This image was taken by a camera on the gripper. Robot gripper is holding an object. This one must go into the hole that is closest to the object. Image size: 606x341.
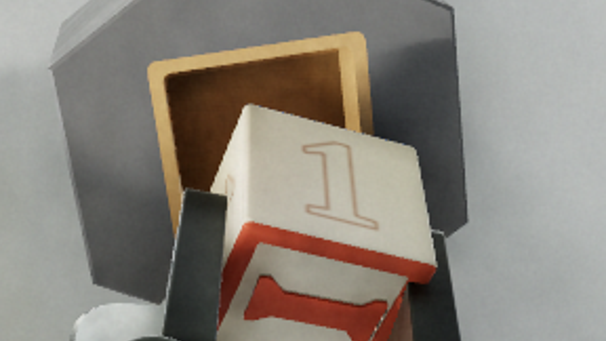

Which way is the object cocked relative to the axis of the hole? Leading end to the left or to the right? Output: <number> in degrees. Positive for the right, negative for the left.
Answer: 12
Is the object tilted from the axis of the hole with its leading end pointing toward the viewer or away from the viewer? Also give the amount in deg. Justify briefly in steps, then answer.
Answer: If it were straight, the object would be seen about 22° from end-on
It's seen about 40° from end-on
Its rear end leans 40 - 22 = 18° away from the viewer, so its leading end points toward the viewer
So: Toward, 18 degrees
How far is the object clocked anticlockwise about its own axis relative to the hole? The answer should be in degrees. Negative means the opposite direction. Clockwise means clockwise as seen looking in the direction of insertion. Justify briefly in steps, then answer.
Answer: Across its leading end, its midline runs from (217, 167) to (384, 209)
Matched to the hole, that would run from (214, 196) to (390, 180)
So it's rolled about 25° clockwise
So: -25
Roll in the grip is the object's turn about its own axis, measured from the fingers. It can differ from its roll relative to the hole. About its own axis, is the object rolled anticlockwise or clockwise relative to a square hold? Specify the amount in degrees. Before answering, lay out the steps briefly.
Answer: Across its leading end, its midline runs from (217, 167) to (384, 209)
Square in the fingers, that would run from (214, 176) to (387, 200)
So it's rolled about 7° clockwise
So: Clockwise, 7 degrees
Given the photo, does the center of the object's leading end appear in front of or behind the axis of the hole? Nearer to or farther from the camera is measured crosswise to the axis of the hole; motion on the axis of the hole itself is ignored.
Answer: Behind
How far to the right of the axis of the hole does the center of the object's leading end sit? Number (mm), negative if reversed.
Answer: 3.1
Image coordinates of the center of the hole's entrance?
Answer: (269, 150)
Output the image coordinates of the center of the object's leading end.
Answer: (302, 188)
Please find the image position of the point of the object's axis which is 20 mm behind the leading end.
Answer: (306, 269)
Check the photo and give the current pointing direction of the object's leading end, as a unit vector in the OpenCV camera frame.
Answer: [-0.03, -0.66, 0.75]
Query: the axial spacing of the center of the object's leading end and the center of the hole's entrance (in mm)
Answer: 9.7 mm
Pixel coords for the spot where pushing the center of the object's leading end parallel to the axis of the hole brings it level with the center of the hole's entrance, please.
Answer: (295, 170)
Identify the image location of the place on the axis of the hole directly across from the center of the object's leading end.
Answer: (275, 167)
